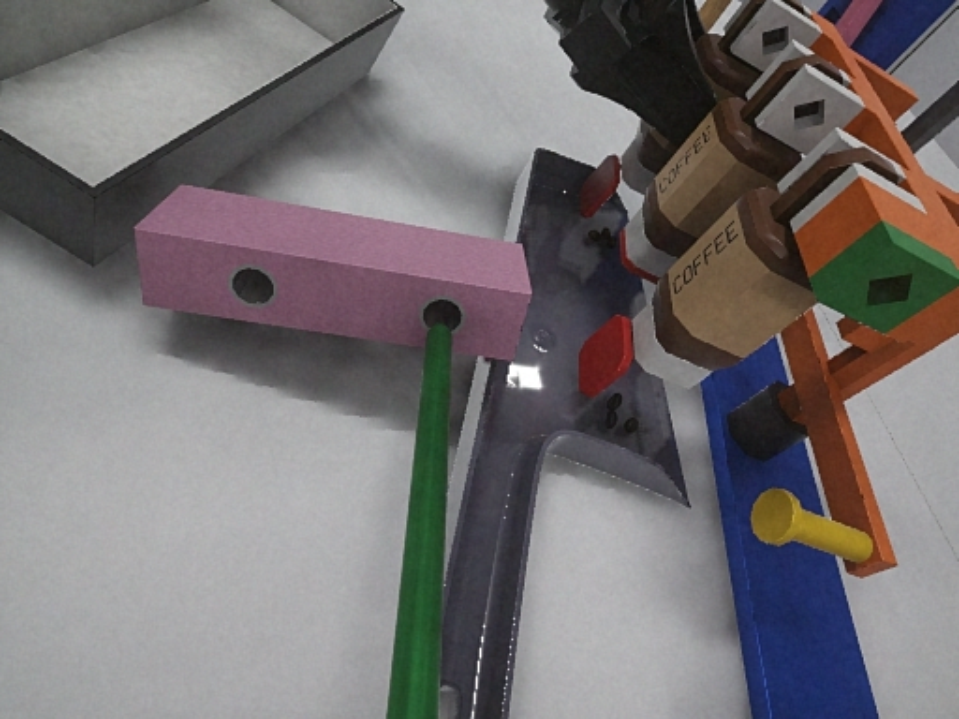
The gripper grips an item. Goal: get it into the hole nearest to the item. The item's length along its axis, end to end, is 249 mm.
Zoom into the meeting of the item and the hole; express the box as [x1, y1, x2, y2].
[330, 200, 520, 390]
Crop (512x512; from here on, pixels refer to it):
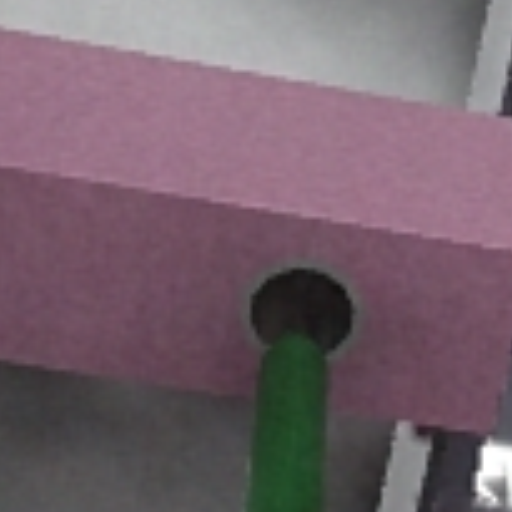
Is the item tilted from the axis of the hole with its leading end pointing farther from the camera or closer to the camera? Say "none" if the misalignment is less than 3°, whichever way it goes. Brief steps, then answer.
If it were straight, the item would be seen about 31° from end-on
It's seen about 30° from end-on
Its rear end leans 31 - 30 = 1° closer to the camera, so its leading end points farther from the camera
Answer: none
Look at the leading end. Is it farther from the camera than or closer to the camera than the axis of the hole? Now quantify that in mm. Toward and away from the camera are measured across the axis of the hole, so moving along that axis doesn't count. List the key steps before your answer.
Leading end at [296, 339], hole at [301, 314]
Gap along the axis ≈ 1.4 mm
Pushed straight in, it lands at [296, 334]
Its miss has a component of 20.1 px farther from the camera
Scale that way ≈ 6.59 px/mm
Offset = 20.1 / 6.59 = 3.1 mm
Answer: 3.1 mm farther
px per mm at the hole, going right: 7.6
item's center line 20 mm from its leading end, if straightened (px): [292, 425]
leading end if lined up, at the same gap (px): [301, 320]
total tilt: 1°
